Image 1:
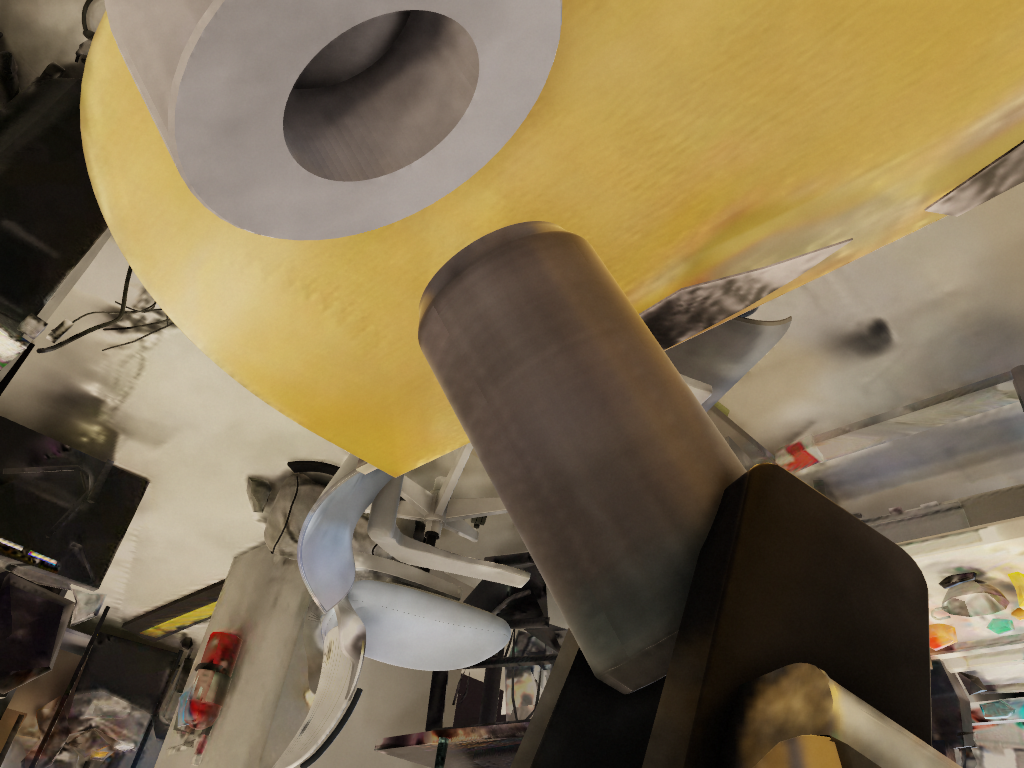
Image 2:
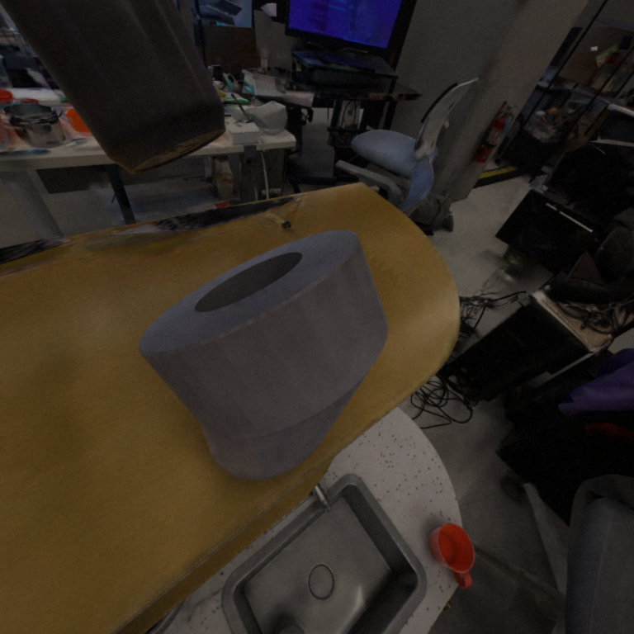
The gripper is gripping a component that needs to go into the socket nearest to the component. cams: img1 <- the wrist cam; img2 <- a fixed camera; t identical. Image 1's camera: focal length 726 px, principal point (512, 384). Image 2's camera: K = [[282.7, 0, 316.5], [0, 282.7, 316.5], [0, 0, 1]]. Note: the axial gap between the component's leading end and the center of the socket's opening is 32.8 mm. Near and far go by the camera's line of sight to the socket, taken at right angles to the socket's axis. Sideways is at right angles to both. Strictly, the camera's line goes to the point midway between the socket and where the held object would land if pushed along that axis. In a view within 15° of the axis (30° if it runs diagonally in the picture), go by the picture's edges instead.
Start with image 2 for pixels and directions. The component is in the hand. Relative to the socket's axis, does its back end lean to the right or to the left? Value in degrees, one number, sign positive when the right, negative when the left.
-1.0
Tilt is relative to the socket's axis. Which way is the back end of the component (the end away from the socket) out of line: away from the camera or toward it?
Toward it
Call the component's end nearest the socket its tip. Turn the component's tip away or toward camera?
toward
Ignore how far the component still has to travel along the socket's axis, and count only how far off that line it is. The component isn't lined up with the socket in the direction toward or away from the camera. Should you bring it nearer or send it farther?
Nearer
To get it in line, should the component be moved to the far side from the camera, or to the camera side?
To the camera side, 2.1 mm.
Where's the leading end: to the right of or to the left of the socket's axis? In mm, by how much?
Right, 0.5 mm
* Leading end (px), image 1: (495, 281)
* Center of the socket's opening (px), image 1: (385, 105)
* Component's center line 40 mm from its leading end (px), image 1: (647, 532)
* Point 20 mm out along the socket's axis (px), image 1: (448, 205)
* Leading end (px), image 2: (179, 152)
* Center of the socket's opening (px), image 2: (248, 279)
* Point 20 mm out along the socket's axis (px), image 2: (208, 207)
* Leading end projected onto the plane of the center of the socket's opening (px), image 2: (249, 277)
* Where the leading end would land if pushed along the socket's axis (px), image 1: (391, 112)
